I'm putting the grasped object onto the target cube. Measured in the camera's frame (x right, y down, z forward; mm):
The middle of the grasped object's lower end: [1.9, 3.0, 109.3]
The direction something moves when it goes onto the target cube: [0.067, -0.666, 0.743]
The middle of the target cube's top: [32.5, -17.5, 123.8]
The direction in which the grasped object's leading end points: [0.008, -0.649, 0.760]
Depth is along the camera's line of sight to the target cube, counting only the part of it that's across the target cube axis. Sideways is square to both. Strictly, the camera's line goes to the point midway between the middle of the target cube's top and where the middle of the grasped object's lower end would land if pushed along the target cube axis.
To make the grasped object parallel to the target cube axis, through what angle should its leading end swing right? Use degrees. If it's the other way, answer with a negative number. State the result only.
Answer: +4
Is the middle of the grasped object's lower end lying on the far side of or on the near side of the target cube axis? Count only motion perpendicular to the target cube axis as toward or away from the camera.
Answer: Far side
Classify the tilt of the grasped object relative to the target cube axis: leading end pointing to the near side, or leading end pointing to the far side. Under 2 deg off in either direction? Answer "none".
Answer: none
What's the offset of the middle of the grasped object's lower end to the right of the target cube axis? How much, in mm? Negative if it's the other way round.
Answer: -29.4
